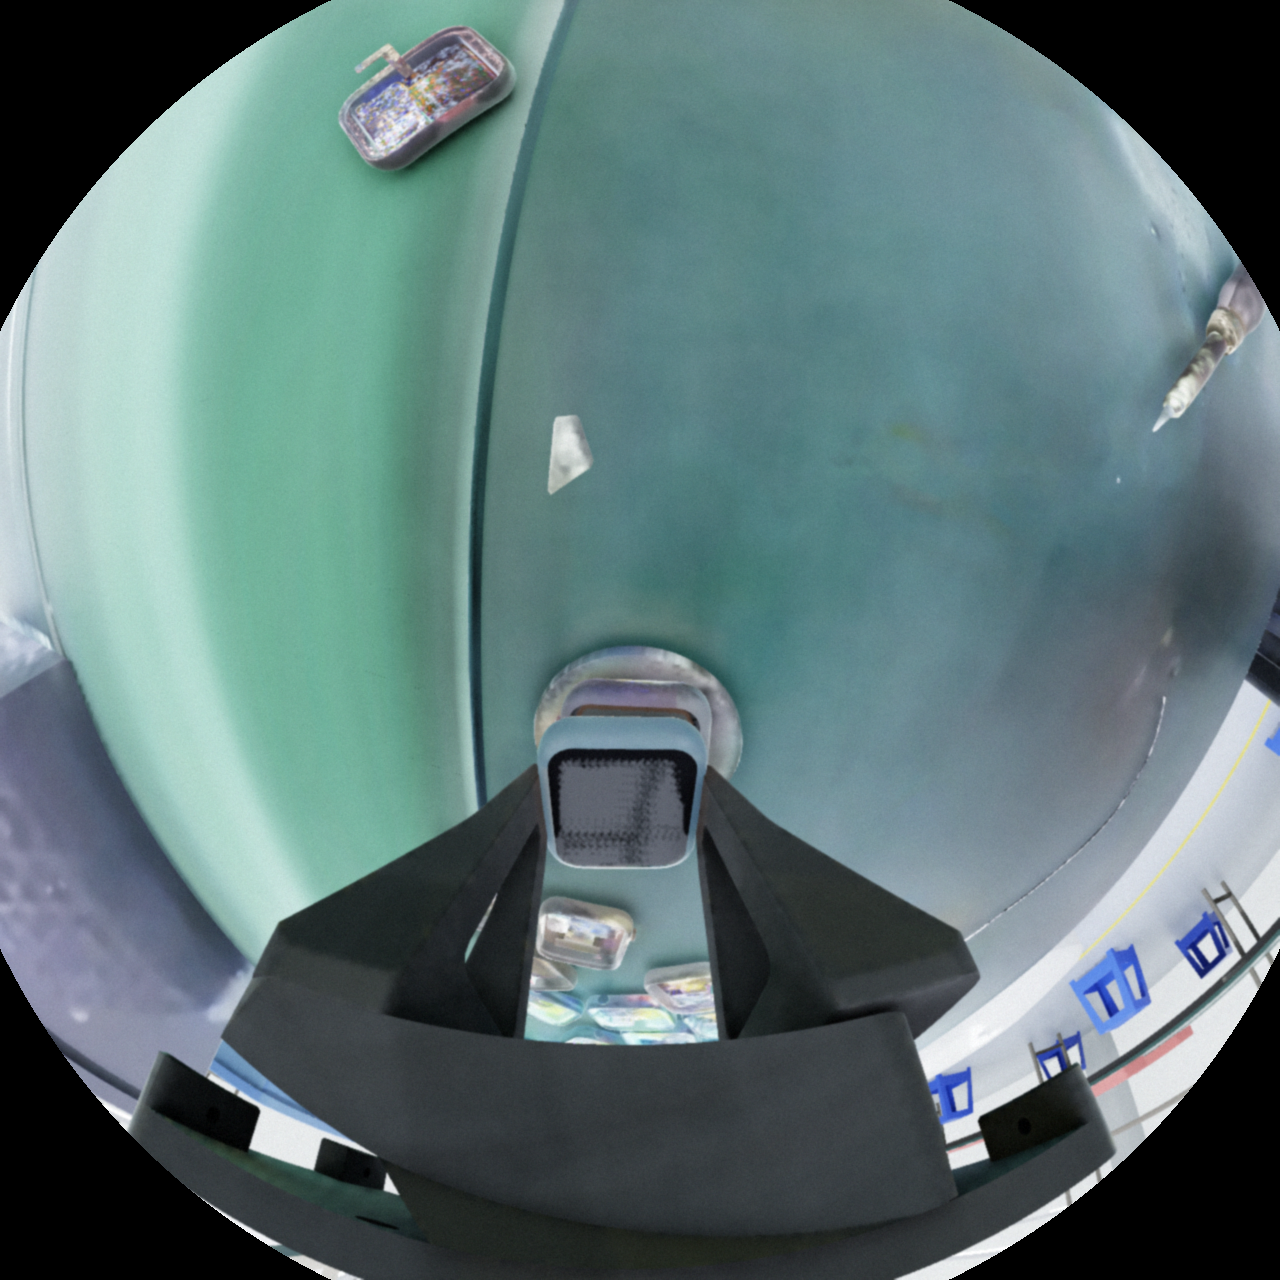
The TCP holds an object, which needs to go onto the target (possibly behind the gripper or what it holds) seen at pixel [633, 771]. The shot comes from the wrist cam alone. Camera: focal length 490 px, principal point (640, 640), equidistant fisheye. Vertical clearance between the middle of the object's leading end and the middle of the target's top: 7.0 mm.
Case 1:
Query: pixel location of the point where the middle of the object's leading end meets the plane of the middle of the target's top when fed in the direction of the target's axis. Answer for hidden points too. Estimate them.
(624, 770)
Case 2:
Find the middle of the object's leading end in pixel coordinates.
(621, 788)
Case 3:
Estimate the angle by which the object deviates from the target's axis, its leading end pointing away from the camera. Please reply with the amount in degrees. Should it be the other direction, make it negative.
1
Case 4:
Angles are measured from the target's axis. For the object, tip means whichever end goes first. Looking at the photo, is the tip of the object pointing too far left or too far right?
It's pointing too far left.
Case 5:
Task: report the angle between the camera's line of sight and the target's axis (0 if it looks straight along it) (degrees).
41
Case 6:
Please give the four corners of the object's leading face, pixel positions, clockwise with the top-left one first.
(538, 712), (706, 714), (688, 846), (552, 845)
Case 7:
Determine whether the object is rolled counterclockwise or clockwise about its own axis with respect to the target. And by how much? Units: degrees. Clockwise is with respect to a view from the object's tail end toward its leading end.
3° clockwise
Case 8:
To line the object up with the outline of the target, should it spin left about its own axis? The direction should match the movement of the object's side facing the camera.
yes
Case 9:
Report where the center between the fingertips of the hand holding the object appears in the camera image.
(621, 785)
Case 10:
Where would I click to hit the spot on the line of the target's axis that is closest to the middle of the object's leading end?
(630, 790)
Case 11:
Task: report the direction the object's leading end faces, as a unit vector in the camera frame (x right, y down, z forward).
[-0.04, -0.42, 0.91]
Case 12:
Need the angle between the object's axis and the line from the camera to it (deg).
42
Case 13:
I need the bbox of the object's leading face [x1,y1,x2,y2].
[538, 712, 706, 846]
